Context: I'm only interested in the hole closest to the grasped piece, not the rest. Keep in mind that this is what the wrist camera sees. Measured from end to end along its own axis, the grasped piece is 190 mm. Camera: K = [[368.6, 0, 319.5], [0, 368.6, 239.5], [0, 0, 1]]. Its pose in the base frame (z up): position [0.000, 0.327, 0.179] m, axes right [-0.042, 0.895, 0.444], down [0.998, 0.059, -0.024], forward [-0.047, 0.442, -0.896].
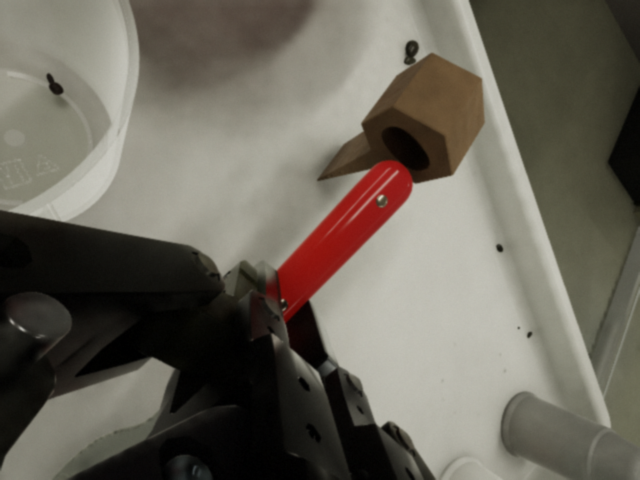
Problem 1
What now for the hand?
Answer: Tilt the grasped piece's back end 10° right and 9° closer to the camera, pivoting on its leading end. Shift the grasped piece 3.6 mm left and 5.1 mm closer to the camera. Then slide it straight in.
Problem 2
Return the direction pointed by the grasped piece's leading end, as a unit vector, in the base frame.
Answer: [-0.75, 0.63, 0.22]
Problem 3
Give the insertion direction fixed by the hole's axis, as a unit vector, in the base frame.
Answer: [-0.82, 0.57, 0.00]
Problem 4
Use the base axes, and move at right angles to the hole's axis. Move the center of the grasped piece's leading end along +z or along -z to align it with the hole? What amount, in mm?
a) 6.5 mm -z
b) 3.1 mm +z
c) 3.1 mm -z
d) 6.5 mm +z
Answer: b
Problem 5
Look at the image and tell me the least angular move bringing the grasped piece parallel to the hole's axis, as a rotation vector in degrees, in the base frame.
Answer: [-7, -10, 5]
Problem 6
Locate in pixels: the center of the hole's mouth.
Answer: (405, 149)
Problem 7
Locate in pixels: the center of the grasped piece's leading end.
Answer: (404, 168)
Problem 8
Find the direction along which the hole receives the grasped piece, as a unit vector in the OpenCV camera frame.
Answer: [0.55, -0.78, 0.29]
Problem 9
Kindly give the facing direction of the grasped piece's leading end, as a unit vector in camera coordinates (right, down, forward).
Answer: [0.69, -0.71, 0.12]
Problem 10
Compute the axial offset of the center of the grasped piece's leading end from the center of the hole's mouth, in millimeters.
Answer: 3.3
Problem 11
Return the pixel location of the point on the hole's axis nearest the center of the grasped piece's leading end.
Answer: (400, 156)
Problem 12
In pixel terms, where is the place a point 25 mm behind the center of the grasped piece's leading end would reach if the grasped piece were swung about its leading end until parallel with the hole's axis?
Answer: (369, 221)
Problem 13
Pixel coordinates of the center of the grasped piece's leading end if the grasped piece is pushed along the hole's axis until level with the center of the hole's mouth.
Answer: (409, 161)
